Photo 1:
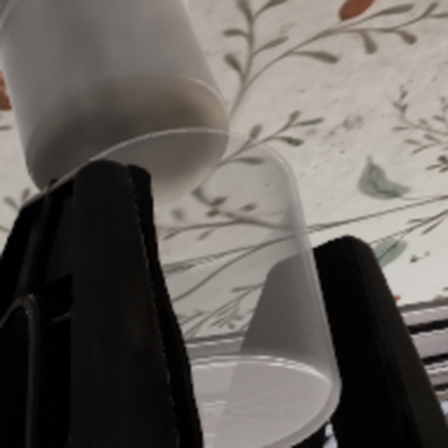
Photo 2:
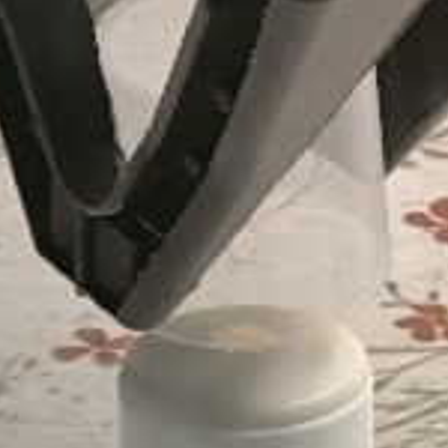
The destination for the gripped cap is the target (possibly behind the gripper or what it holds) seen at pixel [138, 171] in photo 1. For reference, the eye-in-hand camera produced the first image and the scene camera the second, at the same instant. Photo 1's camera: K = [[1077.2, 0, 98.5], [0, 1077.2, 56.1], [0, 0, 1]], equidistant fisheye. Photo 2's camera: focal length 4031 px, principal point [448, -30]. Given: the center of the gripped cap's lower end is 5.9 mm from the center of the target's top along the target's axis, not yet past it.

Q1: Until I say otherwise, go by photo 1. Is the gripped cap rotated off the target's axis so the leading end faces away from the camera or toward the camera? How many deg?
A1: away, 3.2 degrees
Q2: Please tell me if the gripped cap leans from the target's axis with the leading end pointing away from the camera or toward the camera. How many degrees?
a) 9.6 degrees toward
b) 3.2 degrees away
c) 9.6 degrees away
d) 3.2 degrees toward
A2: b
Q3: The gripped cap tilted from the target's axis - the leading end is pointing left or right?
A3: right
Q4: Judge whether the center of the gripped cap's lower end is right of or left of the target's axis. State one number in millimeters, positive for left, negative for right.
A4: -2.7
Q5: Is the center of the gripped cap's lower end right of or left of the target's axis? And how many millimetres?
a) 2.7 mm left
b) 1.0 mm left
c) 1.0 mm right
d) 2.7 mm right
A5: d
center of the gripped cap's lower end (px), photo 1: [177, 208]
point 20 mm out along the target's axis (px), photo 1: [189, 325]
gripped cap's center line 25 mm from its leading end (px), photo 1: [209, 419]
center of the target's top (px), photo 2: [244, 338]
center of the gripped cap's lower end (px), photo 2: [249, 267]
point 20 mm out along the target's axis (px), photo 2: [241, 137]
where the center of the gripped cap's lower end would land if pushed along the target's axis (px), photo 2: [250, 325]
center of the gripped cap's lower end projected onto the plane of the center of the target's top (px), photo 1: [162, 166]
